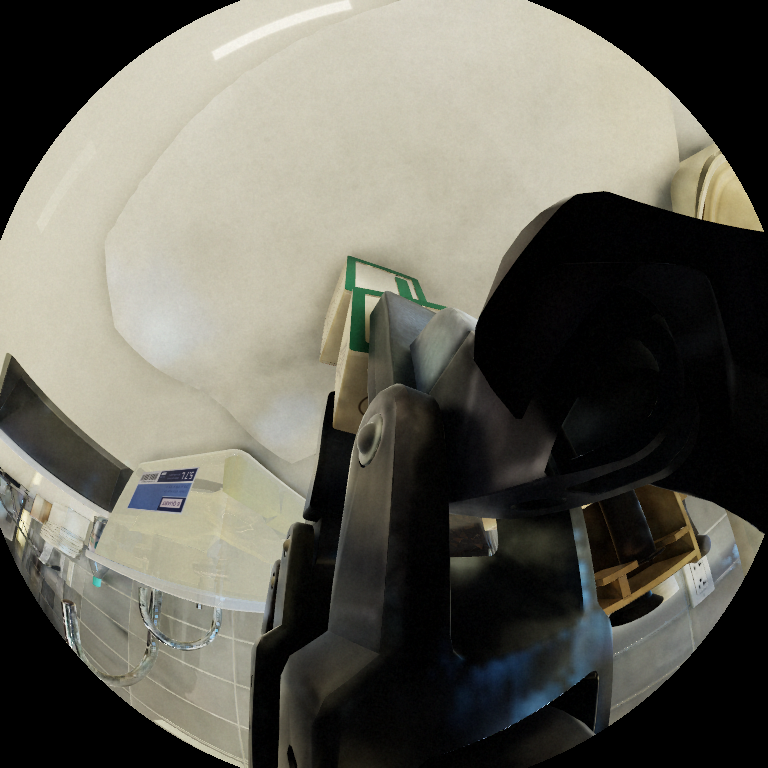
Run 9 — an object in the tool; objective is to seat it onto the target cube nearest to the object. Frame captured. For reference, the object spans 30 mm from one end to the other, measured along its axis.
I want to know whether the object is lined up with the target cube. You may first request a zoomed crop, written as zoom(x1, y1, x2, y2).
zoom(260, 180, 530, 450)
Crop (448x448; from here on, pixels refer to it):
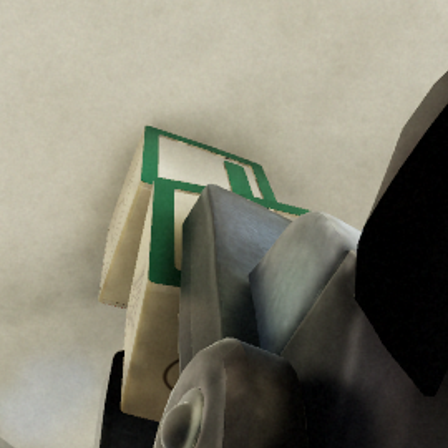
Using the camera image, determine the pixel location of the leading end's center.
(216, 261)
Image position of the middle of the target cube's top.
(188, 266)
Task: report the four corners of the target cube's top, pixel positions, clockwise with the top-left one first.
(140, 180), (289, 229), (225, 333), (97, 302)
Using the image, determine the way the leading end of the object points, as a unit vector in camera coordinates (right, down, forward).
[-0.06, -0.70, 0.72]
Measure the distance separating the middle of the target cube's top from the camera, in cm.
9.3 cm
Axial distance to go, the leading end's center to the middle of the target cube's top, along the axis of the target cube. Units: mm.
2.8 mm
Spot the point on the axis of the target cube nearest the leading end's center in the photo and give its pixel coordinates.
(189, 275)
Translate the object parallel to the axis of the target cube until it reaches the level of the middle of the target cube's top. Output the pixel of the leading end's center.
(214, 252)
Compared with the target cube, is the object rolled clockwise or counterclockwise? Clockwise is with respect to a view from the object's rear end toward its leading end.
counterclockwise
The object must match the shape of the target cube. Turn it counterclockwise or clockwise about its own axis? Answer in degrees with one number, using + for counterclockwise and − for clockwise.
-8
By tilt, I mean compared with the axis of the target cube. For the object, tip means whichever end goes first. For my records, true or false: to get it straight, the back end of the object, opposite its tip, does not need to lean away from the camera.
False
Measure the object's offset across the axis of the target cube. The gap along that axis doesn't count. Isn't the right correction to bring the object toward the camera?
No
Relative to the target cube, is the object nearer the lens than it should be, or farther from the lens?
Nearer
